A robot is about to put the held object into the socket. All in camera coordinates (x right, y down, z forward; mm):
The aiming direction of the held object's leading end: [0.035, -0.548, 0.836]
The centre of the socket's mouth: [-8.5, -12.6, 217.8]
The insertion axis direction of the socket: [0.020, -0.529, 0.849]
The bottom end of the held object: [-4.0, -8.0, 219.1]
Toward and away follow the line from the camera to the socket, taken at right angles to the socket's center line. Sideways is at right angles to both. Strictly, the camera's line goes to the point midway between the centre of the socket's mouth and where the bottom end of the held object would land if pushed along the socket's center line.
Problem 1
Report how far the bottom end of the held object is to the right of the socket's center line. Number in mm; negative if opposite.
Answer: +4.9
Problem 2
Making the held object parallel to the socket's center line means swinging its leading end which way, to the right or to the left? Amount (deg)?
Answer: 0.7° left
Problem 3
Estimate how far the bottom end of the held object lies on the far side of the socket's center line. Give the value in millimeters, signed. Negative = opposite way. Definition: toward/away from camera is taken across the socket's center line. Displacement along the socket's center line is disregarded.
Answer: +4.1
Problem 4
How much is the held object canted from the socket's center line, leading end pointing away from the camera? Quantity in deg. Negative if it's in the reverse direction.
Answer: -1.4
